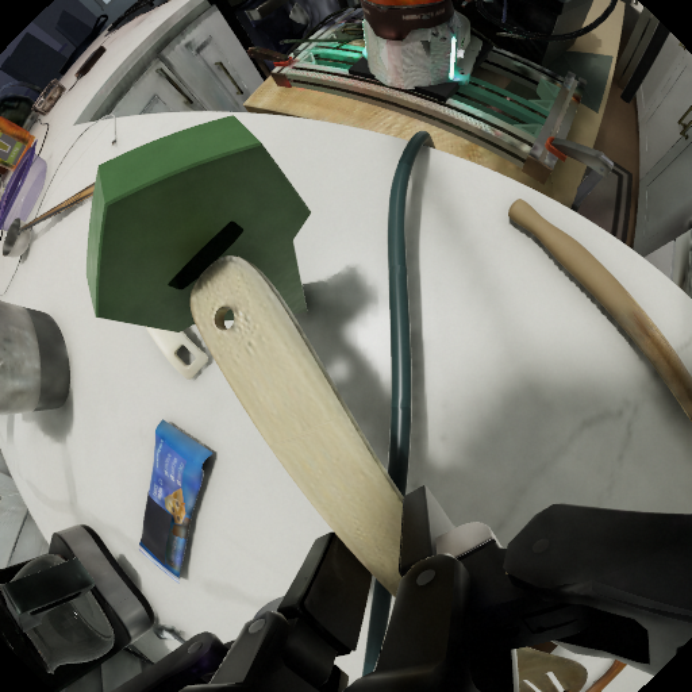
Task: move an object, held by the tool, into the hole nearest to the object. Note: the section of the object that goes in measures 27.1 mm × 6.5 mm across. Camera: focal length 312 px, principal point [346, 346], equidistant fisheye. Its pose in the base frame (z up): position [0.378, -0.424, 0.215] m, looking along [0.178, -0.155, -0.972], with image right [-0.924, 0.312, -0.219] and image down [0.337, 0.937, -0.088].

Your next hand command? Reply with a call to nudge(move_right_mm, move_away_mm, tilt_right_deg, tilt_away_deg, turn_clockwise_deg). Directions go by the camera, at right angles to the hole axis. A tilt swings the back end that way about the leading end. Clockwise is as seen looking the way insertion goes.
nudge(0.0, -4.1, 0, -6, 1)

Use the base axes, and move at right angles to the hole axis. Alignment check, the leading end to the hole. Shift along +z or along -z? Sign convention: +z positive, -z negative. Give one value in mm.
+3.8

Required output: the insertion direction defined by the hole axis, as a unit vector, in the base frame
[0.30, -0.95, 0.00]

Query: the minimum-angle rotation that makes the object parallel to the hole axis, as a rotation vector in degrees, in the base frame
[6, 2, 2]

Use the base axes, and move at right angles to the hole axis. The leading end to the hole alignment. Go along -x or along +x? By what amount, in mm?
-x, 1.4 mm

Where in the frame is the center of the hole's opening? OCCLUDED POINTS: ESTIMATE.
[205, 257]

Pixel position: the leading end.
[211, 268]

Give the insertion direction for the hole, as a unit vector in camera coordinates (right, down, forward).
[-0.57, -0.79, 0.20]

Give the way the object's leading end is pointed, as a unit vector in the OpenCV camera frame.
[-0.57, -0.82, 0.10]

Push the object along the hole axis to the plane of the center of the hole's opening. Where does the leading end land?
[209, 264]

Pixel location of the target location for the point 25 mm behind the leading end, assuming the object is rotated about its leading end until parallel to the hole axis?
[245, 328]

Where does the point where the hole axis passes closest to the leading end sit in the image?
[208, 261]

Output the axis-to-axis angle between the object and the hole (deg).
6.2°

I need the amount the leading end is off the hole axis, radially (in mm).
4.1 mm
